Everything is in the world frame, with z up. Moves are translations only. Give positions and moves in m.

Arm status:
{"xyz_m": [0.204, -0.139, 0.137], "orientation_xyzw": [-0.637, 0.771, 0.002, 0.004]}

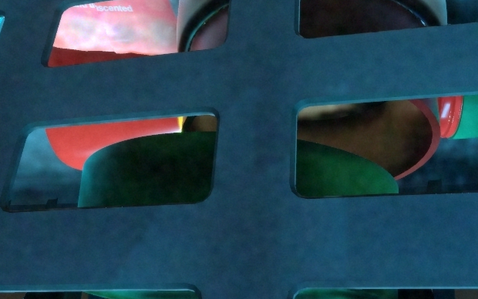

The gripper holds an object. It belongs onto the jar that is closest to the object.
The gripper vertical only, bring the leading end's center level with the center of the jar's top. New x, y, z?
[0.204, -0.139, 0.123]
